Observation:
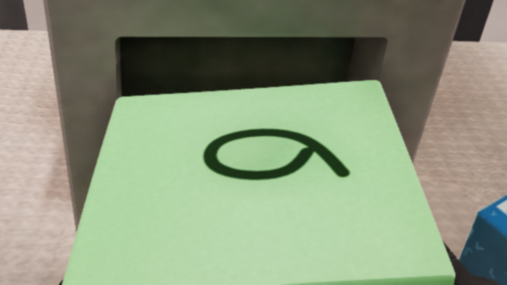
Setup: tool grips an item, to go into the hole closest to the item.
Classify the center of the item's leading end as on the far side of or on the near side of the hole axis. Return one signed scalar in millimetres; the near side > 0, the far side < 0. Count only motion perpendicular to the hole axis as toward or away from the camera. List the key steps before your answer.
Leading end at (255, 184), hole at (246, 141)
Gap along the axis ≈ 11.4 mm
Pushed straight in, it lands at (250, 159)
Its miss has a component of 17.9 px to the far side
Scale that way ≈ 2.38 px/mm
Offset = 17.9 / 2.38 = 7.5 mm
So: -7.5

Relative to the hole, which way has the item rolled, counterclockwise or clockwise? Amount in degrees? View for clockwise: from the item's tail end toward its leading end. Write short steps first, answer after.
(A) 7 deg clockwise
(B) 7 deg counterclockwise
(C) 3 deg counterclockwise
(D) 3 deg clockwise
Across its leading end, its midline runs from (135, 192) to (372, 177)
Matched to the hole, that would run from (134, 180) to (371, 188)
So it's rolled about 7° counterclockwise
So: B

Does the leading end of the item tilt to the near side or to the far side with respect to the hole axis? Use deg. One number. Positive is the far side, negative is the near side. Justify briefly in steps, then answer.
Leading end at (255, 184)
30 mm back along its center line: (258, 261)
If it were straight, that would be at (271, 266)
The difference has a component of 7.5 px to the near side
At about 2.41 px/mm, that's 7.5 / 2.41 = 3.1 mm
Its tail end leans asin(3.1 / 30) = 6° that way, so its leading end points to the far side
So: 6

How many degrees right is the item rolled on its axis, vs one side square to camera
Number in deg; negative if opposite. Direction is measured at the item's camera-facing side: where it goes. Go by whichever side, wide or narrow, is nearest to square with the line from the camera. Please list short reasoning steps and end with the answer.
Across its leading end, its midline runs from (135, 192) to (372, 177)
Square to the camera, that would run from (135, 190) to (372, 179)
So it's rolled about 1° left
So: -1
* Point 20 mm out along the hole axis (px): (256, 188)
